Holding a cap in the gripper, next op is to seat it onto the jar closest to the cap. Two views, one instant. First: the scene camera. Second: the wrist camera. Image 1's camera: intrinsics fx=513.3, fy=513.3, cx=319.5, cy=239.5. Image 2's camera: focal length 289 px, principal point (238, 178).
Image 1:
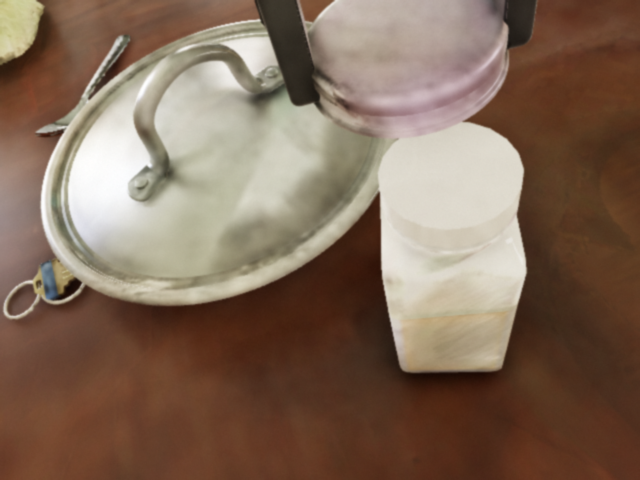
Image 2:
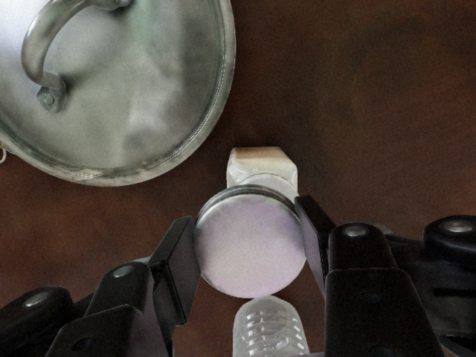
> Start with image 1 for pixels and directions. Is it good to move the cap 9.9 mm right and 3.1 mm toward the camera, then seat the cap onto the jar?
Yes. It's already straight, so go ahead.
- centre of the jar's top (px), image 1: (448, 171)
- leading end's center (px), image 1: (404, 68)
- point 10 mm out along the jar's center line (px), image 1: (448, 145)
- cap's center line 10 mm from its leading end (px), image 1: (401, 31)
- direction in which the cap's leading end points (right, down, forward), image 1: [0.21, 0.53, 0.82]
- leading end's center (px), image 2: (249, 236)
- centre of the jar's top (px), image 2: (266, 214)
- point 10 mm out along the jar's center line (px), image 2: (268, 221)
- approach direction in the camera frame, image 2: [0.01, -0.25, 0.97]
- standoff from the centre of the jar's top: 32.8 mm
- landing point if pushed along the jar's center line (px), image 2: (247, 208)
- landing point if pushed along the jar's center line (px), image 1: (411, 164)
